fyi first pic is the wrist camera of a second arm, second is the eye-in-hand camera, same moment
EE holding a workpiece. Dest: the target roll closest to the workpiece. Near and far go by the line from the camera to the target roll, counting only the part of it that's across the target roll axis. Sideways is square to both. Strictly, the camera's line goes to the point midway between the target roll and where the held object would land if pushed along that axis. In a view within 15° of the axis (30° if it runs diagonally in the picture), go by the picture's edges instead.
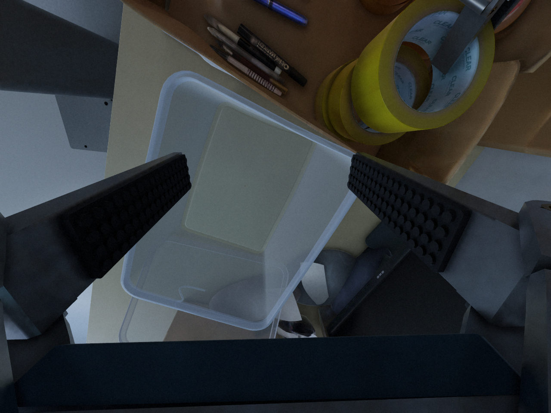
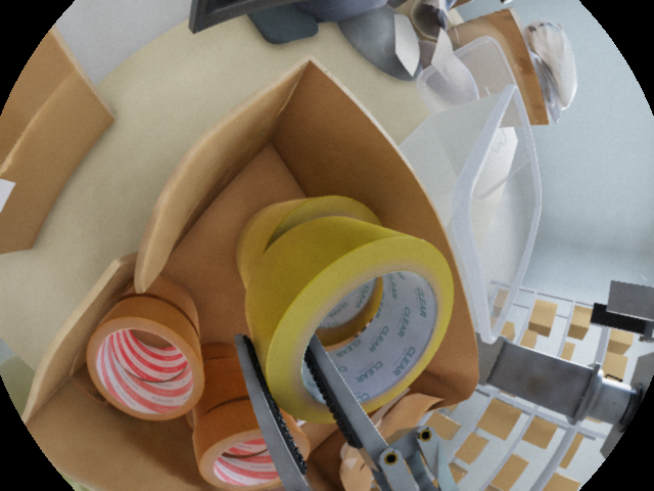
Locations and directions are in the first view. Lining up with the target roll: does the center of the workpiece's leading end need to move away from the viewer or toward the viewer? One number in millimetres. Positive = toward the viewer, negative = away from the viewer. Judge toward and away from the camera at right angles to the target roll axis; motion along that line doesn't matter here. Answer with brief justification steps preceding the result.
The first view: leading end at (396, 83), target roll at (383, 99)
The second view: leading end at (329, 299), target roll at (336, 276)
Let g be the gap along the axis, d the offset away from the first view's camera, and s the offset downward in the first view
s ≈ -15.8 mm
In the first view it looks 11.9 mm out along the axis: 0.46 g + 0.89 d + 0.05 s = 11.9
In the second view it looks 1.7 mm out along the axis: 0.59 g - 0.79 d - 0.15 s = 1.7
Solving: g = 10.6 mm, d = 8.8 mm
Final answer: 8.8
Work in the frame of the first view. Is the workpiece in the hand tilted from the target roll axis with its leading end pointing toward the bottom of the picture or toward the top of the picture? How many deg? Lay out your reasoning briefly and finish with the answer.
Leading end at (396, 83)
50 mm back along its center line: (428, 68)
If it were straight, that would be at (424, 77)
The difference has a component of 8.4 px toward the top of the picture
At about 1.16 px/mm, that's 8.4 / 1.16 = 7.2 mm
Its rear end leans asin(7.2 / 50) = 8° that way, so its leading end points toward the bottom of the picture
Final answer: down, 8°
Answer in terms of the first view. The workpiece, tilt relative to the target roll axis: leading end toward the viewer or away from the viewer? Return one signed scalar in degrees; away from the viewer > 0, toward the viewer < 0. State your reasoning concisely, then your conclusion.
If it were straight, the workpiece would be seen about 30° from end-on
It's seen about 35° from end-on
Its rear end leans 35 - 30 = 5° away from the viewer, so its leading end points toward the viewer
Final answer: -5
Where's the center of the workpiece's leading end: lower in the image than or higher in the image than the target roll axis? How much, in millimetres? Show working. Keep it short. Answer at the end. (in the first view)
Leading end at (396, 83), target roll at (383, 99)
Gap along the axis ≈ 10.5 mm
Pushed straight on, it lands at (391, 84)
Its miss has a component of 13.6 px toward the top of the picture
Scale that way ≈ 0.86 px/mm
Offset = 13.6 / 0.86 = 15.8 mm
Final answer: higher, 15.8 mm
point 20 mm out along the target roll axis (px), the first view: (392, 98)
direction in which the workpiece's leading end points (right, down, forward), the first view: [-0.08, -0.28, 0.96]
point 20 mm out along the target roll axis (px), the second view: (352, 282)
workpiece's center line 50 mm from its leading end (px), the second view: (368, 338)
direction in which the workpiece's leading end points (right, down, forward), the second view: [-0.42, -0.24, 0.87]
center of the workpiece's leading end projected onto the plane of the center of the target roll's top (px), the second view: (321, 295)
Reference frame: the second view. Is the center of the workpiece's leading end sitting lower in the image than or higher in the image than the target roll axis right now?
lower
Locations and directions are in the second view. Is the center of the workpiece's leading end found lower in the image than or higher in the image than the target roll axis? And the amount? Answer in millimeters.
lower, 17.6 mm
